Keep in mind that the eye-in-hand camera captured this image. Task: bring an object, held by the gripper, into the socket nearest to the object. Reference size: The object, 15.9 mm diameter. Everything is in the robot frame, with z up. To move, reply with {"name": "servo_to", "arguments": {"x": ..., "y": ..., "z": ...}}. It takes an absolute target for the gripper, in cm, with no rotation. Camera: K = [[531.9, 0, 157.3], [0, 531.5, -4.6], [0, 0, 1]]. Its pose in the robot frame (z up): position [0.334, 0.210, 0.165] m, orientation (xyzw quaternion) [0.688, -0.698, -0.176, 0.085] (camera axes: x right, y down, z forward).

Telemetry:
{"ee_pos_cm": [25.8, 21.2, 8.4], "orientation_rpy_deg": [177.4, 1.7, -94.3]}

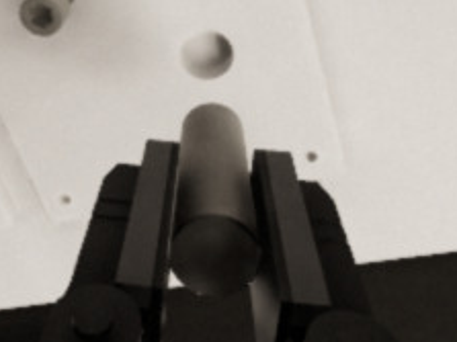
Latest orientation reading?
[177.4, 1.7, -94.3]
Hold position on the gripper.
{"name": "servo_to", "arguments": {"x": 25.8, "y": 21.2, "z": 8.4}}
